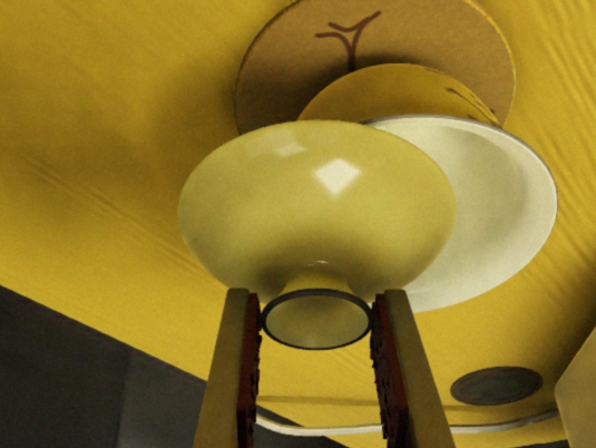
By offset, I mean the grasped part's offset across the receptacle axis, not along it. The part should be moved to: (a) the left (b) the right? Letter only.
b
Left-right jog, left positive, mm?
-23 mm
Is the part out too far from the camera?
No
